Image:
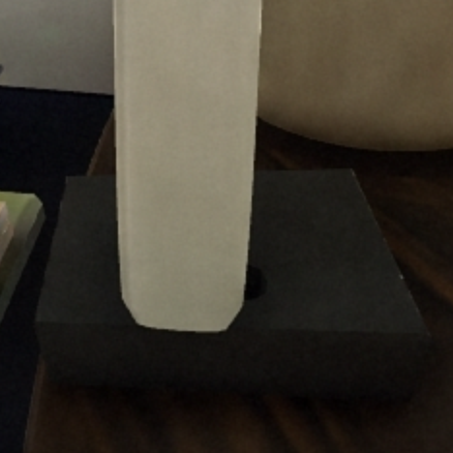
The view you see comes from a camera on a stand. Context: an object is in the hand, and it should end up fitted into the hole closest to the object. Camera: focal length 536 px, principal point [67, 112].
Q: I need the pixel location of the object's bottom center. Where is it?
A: [180, 321]

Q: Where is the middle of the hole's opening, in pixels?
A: [194, 278]

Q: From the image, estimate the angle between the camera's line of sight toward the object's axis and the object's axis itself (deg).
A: 33°

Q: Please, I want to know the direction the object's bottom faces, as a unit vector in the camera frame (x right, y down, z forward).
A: [0.11, 0.81, 0.57]

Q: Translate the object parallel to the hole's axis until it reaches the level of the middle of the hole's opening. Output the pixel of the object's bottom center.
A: [181, 328]

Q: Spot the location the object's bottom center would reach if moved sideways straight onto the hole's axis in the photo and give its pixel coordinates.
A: [194, 272]

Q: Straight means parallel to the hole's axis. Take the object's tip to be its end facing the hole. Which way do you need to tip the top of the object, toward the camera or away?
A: away

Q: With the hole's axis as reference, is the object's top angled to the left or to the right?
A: right

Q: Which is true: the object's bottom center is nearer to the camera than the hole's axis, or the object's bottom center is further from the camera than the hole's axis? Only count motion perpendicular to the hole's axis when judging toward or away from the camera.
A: nearer

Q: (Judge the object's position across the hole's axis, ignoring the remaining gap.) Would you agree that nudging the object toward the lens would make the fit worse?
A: Yes
